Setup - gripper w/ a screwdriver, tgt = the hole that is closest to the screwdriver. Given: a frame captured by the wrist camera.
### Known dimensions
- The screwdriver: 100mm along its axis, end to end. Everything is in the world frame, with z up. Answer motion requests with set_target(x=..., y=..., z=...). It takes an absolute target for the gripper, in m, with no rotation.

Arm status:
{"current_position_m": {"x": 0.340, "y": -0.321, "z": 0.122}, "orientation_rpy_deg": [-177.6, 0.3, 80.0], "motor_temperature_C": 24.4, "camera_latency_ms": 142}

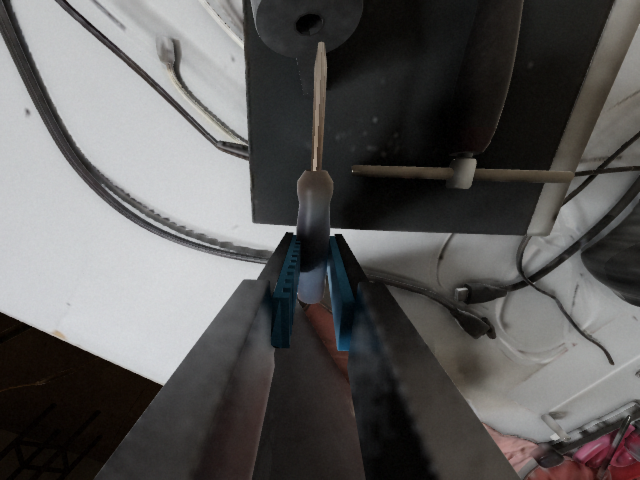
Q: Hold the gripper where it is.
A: set_target(x=0.340, y=-0.321, z=0.122)
